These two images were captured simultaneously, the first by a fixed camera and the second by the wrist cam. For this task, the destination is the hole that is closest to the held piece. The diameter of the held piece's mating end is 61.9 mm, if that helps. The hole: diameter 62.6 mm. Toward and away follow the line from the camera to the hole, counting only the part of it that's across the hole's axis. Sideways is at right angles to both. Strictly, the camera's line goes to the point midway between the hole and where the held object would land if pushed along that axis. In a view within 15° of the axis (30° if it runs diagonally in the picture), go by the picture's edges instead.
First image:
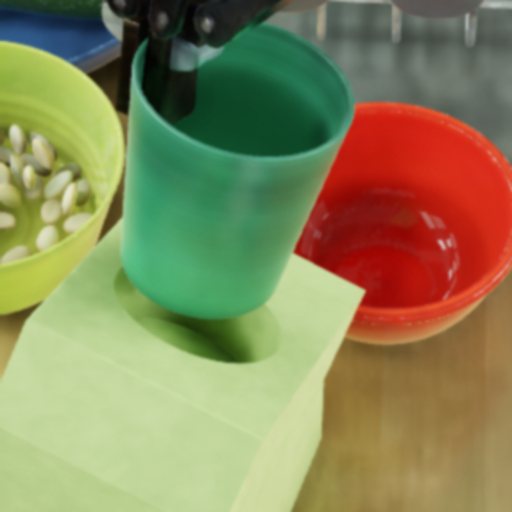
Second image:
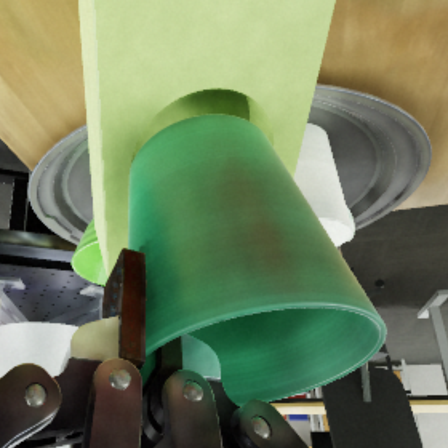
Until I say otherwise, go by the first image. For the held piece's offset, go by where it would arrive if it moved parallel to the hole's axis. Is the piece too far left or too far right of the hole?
left
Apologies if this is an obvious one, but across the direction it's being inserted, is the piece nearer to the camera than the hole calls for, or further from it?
further
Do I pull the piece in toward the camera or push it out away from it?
Pull it in toward the camera, 5.4 mm.
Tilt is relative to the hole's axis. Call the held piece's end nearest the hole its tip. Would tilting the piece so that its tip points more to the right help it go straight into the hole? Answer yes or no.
no
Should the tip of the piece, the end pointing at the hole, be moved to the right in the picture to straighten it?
No
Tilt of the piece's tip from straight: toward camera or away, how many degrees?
Away, 14°
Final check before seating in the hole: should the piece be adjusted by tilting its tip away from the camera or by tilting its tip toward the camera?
It should be adjusted by tilting its tip 14° toward the camera.
